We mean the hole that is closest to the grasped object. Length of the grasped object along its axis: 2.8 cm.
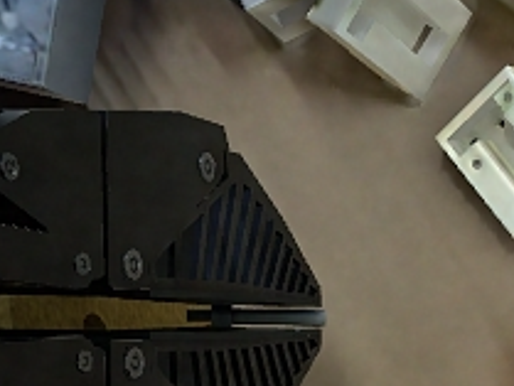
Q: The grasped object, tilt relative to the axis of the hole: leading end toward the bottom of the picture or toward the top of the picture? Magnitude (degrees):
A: 12° up

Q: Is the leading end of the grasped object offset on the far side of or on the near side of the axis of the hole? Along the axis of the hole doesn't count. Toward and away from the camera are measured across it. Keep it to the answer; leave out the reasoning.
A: Near side

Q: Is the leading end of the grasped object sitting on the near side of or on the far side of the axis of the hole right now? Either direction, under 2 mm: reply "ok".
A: Near side

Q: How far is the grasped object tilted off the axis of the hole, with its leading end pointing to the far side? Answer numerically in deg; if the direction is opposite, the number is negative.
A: -19
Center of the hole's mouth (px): (96, 332)
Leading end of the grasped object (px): (187, 315)
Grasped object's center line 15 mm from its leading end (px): (262, 317)
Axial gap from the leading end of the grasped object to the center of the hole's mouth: 0.0220 m
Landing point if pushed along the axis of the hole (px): (86, 331)
